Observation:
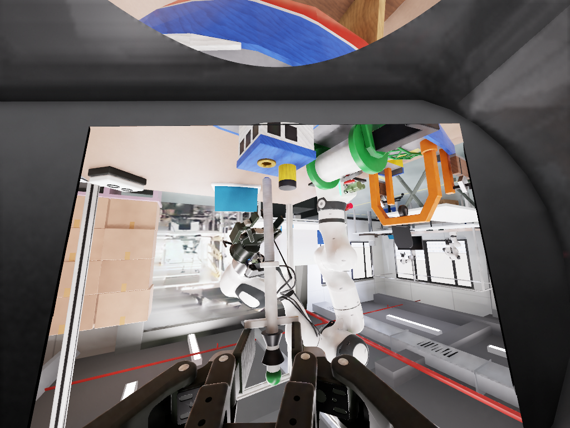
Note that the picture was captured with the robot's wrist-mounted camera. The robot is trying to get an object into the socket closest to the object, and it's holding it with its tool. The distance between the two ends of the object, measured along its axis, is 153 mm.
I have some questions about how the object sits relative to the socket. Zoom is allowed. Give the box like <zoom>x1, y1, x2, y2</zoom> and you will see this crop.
<zoom>200, 130, 300, 230</zoom>
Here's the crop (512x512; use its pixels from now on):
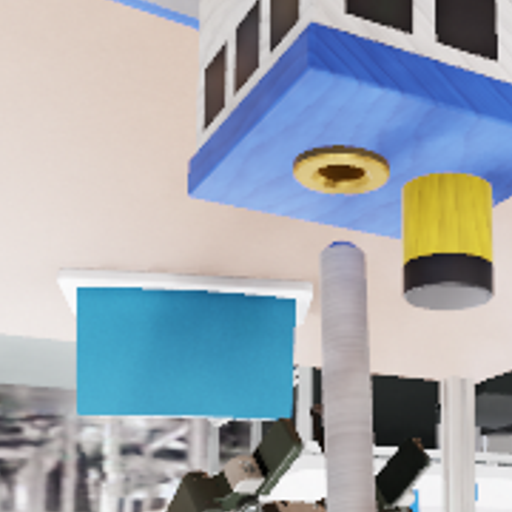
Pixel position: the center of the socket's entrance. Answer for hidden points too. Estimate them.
[341, 176]
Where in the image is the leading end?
[342, 246]
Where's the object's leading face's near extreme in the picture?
[342, 236]
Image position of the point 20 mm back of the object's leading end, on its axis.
[345, 355]
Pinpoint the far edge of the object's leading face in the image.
[342, 255]
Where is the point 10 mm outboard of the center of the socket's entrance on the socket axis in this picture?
[341, 231]
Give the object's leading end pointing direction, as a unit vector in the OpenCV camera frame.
[-0.06, -0.96, 0.26]
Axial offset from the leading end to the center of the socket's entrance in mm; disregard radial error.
13.3 mm
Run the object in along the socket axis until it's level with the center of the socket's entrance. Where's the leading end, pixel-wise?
[342, 173]
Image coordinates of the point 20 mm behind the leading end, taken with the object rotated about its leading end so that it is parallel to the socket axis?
[341, 359]
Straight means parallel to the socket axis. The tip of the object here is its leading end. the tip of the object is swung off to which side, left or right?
left
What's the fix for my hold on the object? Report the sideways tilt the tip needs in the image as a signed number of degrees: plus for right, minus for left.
2°
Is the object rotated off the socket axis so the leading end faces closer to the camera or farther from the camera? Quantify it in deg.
6° farther
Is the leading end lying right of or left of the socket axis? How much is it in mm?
0.1 mm right
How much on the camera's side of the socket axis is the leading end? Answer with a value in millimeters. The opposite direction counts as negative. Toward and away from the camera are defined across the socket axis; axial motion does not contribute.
1.5
